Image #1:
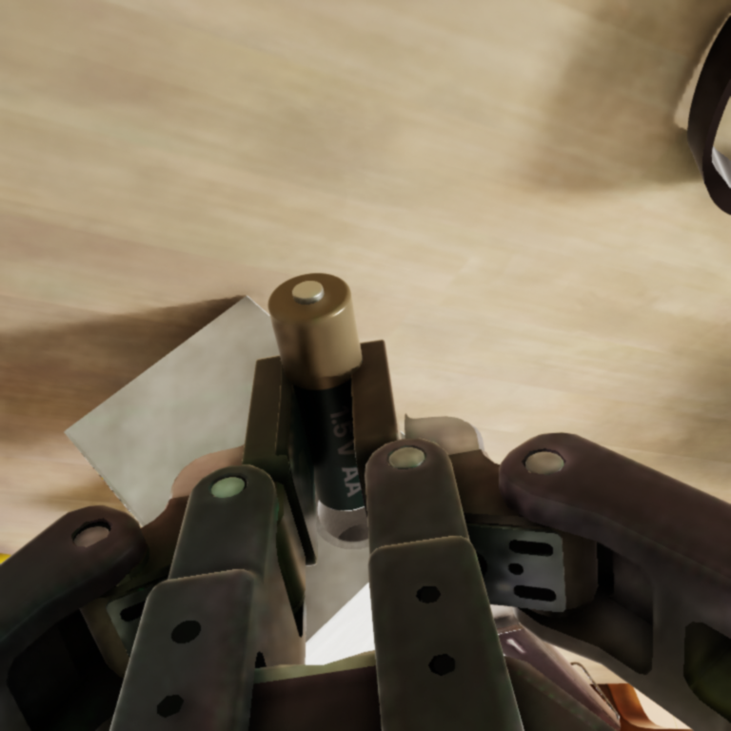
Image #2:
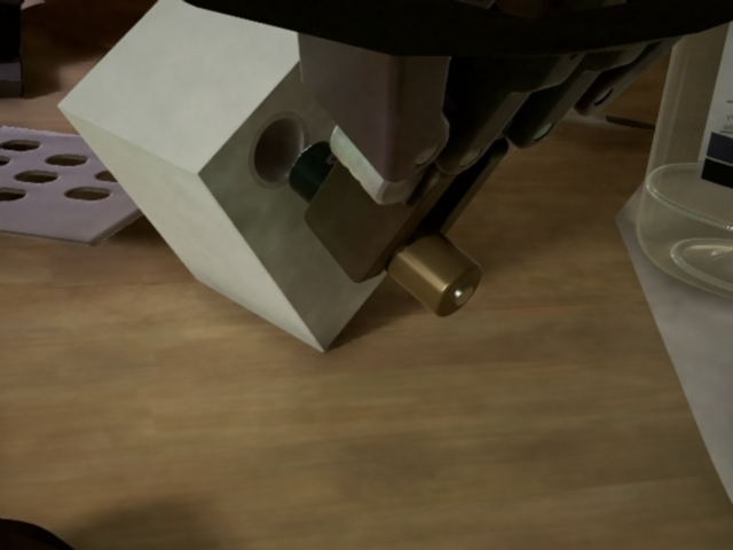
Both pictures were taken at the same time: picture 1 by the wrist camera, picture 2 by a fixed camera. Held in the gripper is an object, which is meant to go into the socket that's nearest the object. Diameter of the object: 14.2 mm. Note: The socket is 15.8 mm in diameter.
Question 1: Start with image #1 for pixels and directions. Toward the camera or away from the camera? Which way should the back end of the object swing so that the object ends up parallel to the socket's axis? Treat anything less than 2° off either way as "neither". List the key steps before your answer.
Leading end at (349, 487)
50 mm back along its center line: (307, 290)
If it were straight, that would be at (321, 353)
The difference has a component of 72.2 px away from the camera
At about 5.02 px/mm, that's 72.2 / 5.02 = 14.4 mm
Its back end leans asin(14.4 / 50) = 17° that way, so its leading end points toward the camera
=> toward
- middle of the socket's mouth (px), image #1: (354, 506)
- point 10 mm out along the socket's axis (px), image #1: (350, 487)
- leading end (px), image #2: (308, 164)
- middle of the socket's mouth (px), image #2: (279, 150)
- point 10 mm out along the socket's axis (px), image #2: (308, 163)
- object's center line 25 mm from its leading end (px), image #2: (383, 227)
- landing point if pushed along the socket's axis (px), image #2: (280, 151)
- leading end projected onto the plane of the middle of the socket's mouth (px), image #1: (353, 506)

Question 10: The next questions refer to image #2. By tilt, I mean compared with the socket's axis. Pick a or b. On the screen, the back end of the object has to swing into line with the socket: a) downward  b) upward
b
